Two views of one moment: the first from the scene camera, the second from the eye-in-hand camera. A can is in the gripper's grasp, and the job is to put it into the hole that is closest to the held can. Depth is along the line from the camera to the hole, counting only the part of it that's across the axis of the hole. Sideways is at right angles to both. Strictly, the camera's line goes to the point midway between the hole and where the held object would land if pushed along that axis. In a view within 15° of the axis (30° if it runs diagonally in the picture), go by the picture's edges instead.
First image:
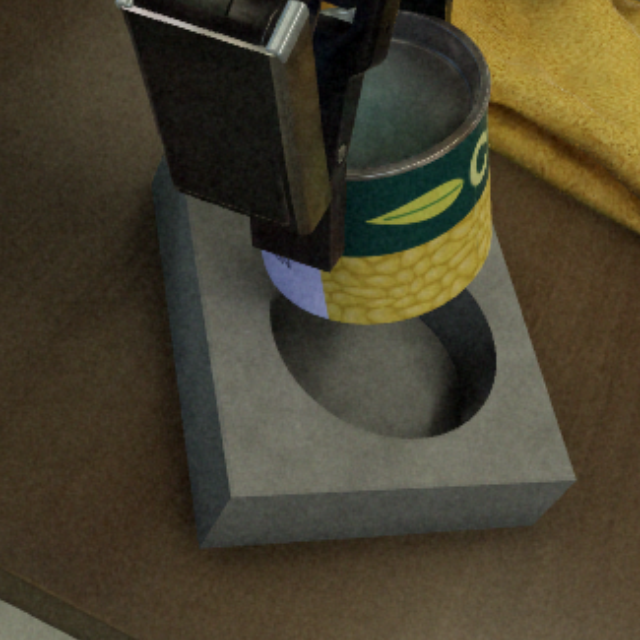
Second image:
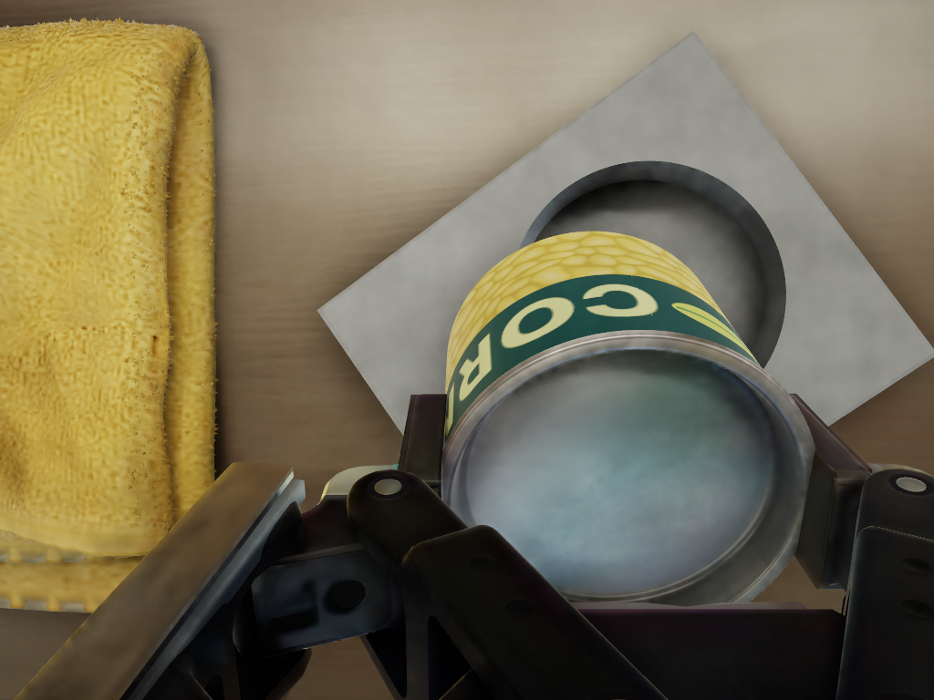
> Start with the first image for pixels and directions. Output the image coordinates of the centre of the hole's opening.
(387, 331)
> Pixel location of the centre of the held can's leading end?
(377, 236)
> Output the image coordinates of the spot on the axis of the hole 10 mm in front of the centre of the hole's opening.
(400, 311)
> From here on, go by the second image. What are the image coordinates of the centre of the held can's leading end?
(583, 361)
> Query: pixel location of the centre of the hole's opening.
(644, 296)
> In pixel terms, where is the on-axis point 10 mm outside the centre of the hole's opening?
(647, 294)
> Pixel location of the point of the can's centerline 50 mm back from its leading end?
(618, 487)
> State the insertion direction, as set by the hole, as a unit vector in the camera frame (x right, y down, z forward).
[0.15, -0.01, 0.99]
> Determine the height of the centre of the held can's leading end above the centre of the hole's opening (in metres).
0.0154 m
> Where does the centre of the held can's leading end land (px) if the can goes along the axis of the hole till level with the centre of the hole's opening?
(583, 359)
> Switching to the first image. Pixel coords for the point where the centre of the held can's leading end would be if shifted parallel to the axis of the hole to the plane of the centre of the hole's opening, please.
(358, 268)
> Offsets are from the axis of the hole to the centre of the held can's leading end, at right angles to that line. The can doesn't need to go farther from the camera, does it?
No, it doesn't.
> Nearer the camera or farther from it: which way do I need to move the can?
Nearer the camera.
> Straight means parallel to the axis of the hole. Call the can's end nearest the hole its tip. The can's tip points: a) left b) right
b
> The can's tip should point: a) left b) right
a
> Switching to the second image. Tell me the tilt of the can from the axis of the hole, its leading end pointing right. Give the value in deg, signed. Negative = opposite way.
-7
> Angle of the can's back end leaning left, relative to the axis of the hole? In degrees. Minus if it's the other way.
-7
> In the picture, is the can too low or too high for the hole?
It's too low in the picture.
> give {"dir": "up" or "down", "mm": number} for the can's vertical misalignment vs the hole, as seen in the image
{"dir": "down", "mm": 15.9}
